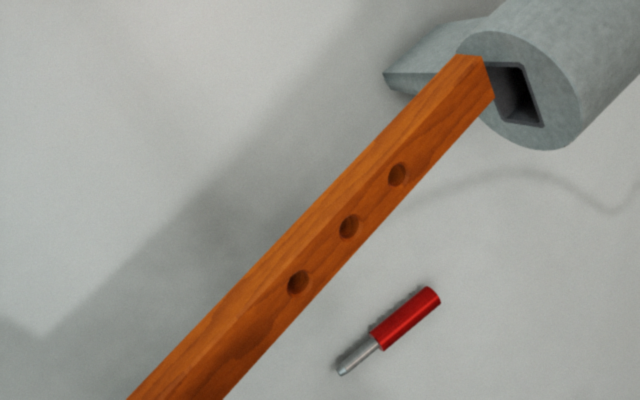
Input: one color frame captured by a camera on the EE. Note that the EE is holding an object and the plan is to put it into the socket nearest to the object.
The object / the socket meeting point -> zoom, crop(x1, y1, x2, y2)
crop(310, 0, 640, 330)
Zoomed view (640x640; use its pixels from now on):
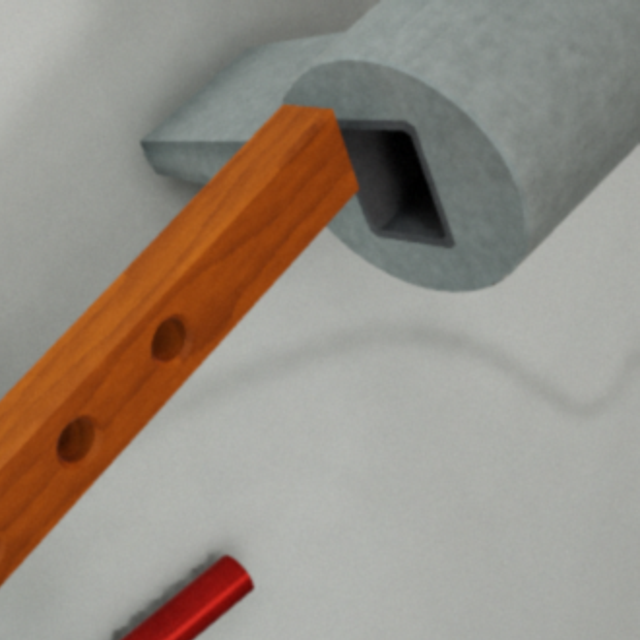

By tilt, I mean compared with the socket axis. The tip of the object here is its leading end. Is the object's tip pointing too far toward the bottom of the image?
No

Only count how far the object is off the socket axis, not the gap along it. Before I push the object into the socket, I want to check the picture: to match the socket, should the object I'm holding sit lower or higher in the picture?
lower

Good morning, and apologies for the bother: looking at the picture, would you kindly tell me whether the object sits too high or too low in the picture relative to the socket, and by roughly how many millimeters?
Too high, by 12 mm

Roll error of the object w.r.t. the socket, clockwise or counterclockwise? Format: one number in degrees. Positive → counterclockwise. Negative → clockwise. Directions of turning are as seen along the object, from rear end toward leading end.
-6.9

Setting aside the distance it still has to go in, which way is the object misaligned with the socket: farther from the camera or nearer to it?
Nearer

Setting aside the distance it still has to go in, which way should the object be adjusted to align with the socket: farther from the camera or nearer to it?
Farther
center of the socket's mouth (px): (390, 183)
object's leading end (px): (322, 145)
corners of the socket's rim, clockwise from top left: (334, 128), (409, 130), (447, 239), (374, 228)
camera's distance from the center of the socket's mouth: 16.6 cm
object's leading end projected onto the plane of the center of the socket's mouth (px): (358, 113)
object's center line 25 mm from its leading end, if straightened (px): (212, 246)
